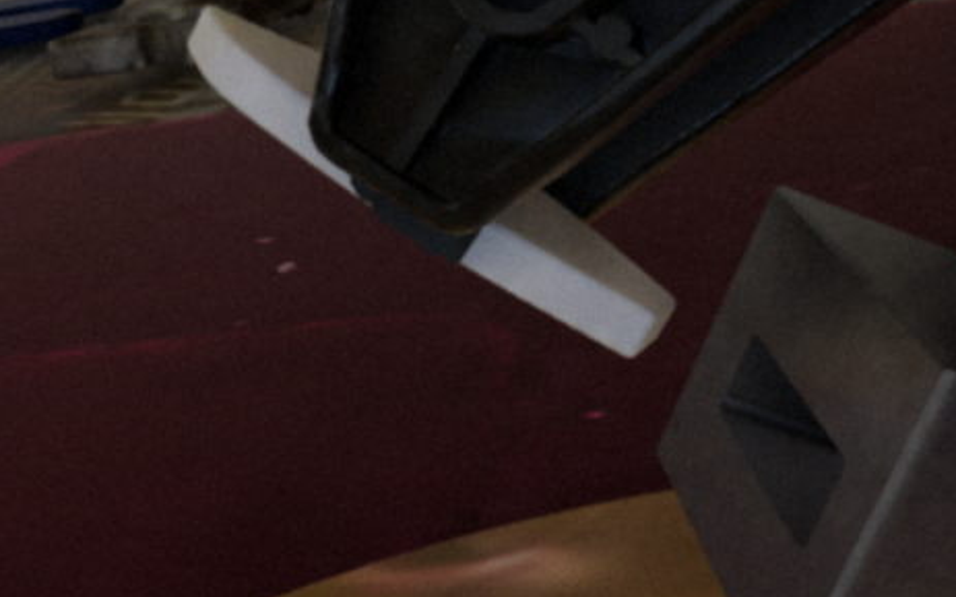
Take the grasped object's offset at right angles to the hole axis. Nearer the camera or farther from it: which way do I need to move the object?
Nearer the camera.
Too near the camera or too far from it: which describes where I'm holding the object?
Too far from it.
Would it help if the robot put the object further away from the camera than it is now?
No
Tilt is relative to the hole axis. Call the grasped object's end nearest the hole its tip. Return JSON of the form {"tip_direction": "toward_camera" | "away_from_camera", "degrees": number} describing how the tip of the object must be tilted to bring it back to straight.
{"tip_direction": "away_from_camera", "degrees": 24}
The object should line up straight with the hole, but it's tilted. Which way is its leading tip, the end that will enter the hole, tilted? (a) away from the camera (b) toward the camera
b
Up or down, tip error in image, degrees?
Down 14°
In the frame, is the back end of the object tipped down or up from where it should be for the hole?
up
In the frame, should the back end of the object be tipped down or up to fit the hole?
down
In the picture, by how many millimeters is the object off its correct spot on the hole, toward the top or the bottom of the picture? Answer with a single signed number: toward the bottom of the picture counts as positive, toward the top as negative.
-4 mm
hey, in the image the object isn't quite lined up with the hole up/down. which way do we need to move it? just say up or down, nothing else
down
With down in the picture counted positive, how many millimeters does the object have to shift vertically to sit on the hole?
4 mm
